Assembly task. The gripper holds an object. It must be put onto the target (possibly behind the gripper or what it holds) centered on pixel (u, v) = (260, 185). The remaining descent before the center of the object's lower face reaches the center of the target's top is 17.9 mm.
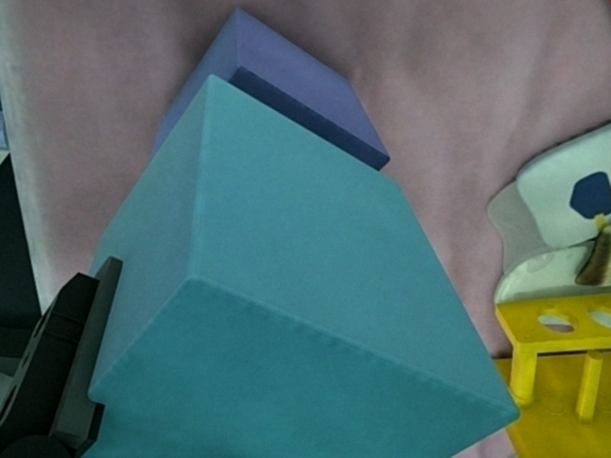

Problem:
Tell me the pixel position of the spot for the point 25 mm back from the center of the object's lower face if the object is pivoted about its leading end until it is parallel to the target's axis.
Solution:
(249, 268)
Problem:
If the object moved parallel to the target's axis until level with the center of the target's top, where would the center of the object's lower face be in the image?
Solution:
(245, 175)
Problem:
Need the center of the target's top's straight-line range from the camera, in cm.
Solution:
16.3 cm
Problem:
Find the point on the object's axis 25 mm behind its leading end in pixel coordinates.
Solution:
(249, 268)
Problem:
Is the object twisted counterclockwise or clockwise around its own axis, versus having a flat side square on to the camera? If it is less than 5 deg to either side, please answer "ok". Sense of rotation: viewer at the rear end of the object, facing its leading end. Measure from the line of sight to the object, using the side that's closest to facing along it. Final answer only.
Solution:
Clockwise
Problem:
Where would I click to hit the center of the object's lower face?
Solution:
(246, 208)
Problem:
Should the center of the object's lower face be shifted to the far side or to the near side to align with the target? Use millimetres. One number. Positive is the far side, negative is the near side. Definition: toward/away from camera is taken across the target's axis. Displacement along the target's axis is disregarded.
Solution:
5.1
